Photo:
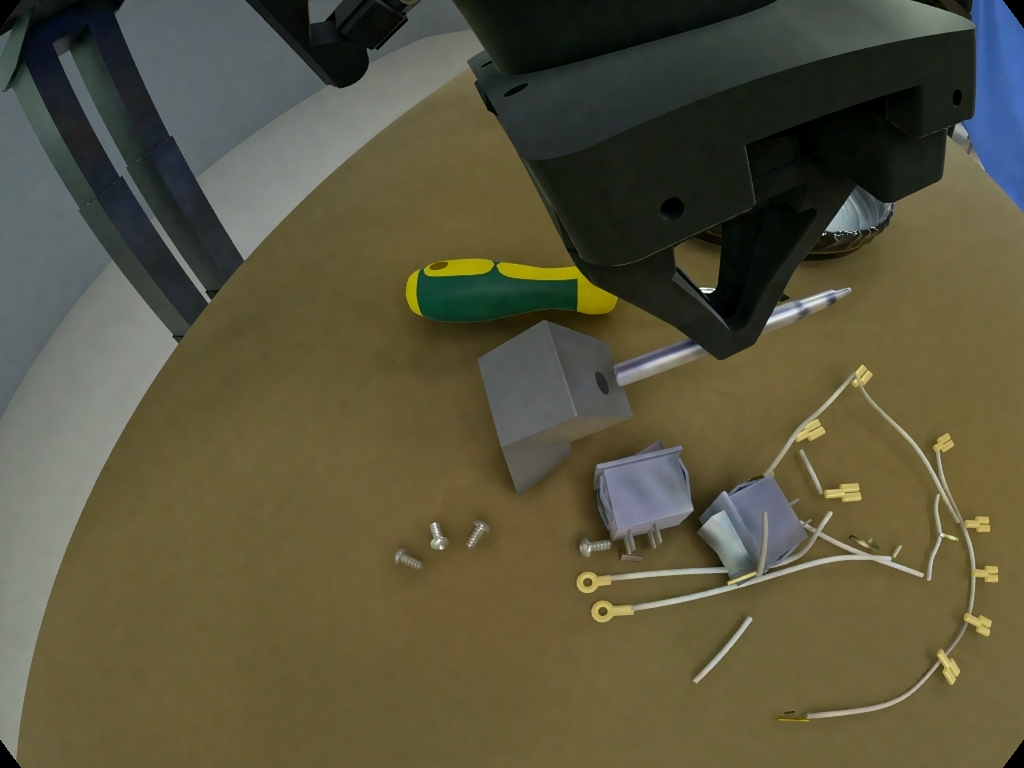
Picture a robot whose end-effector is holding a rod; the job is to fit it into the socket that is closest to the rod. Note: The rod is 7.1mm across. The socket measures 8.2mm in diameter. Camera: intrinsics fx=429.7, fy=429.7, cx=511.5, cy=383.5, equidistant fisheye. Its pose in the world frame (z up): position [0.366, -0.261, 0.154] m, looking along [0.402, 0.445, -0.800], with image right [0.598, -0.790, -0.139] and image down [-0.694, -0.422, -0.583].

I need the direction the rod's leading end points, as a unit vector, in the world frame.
[-0.72, 0.67, -0.19]
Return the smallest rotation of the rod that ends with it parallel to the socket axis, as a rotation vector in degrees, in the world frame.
[-14, -18, -9]
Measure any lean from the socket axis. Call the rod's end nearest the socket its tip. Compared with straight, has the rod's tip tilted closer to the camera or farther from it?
Closer to the camera.
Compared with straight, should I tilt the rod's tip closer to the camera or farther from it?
Farther from the camera.
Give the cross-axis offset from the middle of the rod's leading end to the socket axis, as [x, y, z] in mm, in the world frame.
[-0.3, -0.1, 0.2]
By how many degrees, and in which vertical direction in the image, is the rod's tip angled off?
5° up
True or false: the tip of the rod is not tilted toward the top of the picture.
False
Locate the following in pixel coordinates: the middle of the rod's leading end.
(615,376)
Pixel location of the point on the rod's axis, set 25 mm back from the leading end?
(687,350)
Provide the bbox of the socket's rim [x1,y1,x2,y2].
[595, 371, 608, 394]
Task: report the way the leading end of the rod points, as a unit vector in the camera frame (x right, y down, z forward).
[-0.93, 0.33, 0.16]
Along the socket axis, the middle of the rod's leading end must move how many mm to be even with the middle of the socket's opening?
5 mm
